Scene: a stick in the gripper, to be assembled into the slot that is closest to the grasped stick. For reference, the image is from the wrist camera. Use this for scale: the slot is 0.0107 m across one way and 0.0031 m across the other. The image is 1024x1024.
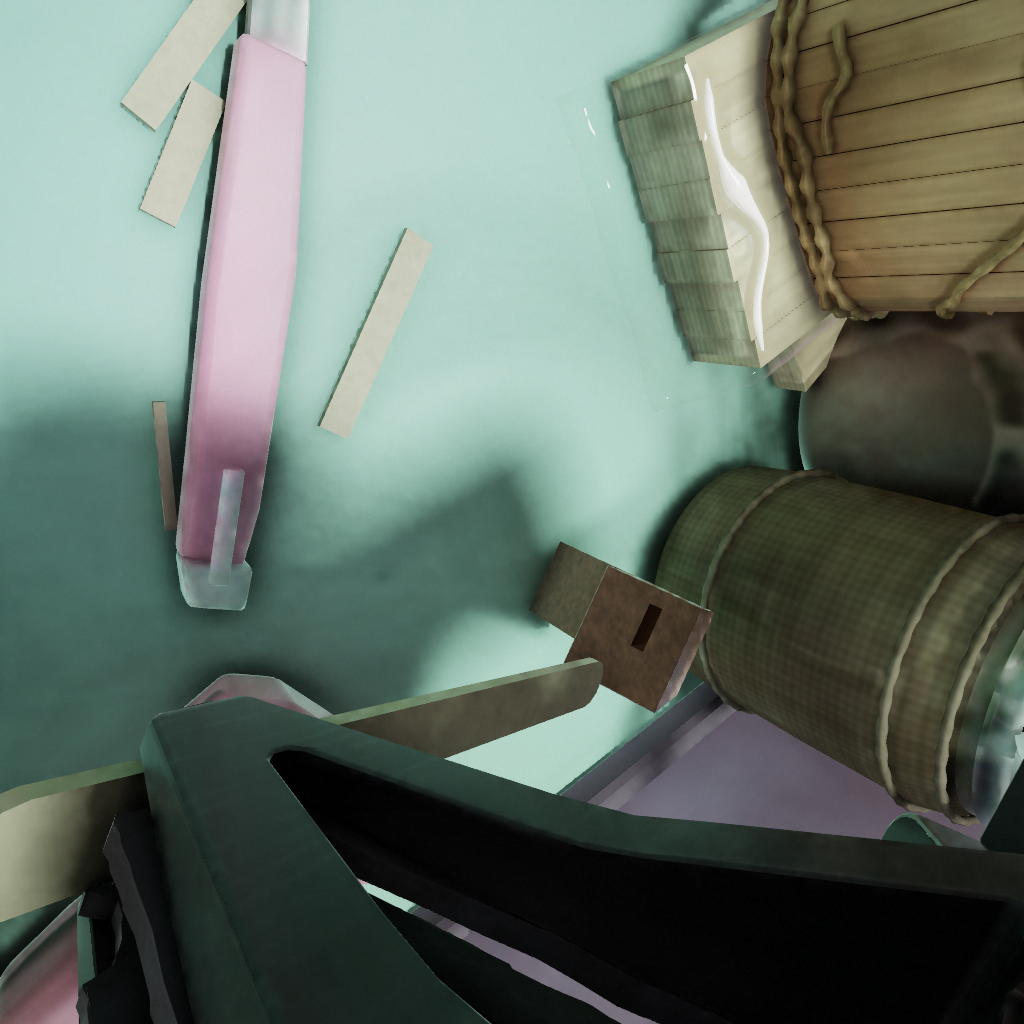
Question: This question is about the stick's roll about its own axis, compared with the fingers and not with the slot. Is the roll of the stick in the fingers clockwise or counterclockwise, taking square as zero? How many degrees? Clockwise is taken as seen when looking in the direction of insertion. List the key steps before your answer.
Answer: Across its leading end, its midline runs from [592, 694] to [601, 664]
Square in the fingers, that would run from [590, 693] to [603, 665]
So it's rolled about 7° counterclockwise
Answer: counterclockwise, 7°
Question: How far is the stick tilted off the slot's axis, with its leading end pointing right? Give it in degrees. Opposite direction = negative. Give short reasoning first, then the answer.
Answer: Leading end at [596, 679]
50 mm back along its center line: [458, 720]
If it were straight, that would be at [519, 703]
The difference has a component of 63.4 px left
At about 6.69 px/mm, that's 63.4 / 6.69 = 9.5 mm
Its tail end leans asin(9.5 / 50) = 11° that way, so its leading end points right
Answer: +11
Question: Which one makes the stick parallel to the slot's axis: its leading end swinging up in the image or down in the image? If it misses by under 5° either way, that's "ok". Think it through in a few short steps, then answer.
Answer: Leading end at [596, 679]
50 mm back along its center line: [458, 720]
If it were straight, that would be at [519, 703]
The difference has a component of 20.4 px down in the image
At about 7.38 px/mm, that's 20.4 / 7.38 = 2.8 mm
Its tail end leans asin(2.8 / 50) = 3° that way, so its leading end points up in the image
Answer: ok
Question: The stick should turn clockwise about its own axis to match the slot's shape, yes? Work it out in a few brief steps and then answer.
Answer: Across its leading end, its midline runs from [592, 694] to [601, 664]
Matched to the slot, that would run from [590, 693] to [602, 664]
So it's rolled about 5° counterclockwise
Answer: yes
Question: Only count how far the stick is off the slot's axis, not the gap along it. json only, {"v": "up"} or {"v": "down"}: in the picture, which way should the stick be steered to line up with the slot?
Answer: {"v": "up"}
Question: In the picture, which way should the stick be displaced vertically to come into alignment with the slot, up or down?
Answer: Up
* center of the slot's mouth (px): [646, 627]
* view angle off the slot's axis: 8°
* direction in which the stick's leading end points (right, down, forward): [0.50, 0.09, 0.86]
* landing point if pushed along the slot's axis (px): [616, 673]
